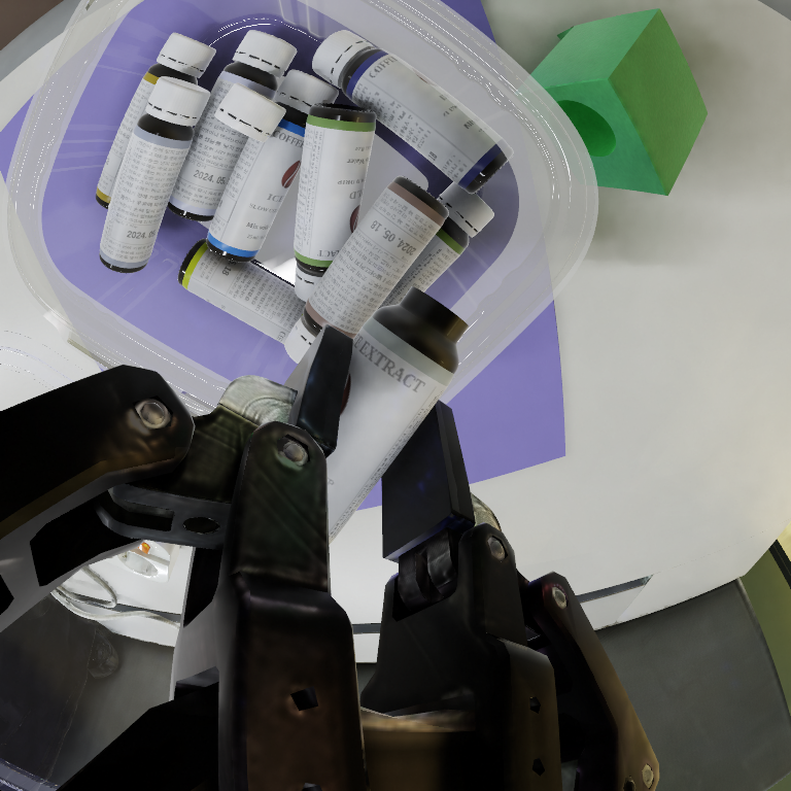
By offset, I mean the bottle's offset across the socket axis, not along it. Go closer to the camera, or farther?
Farther.
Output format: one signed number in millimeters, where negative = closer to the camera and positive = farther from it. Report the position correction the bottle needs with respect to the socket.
21.3
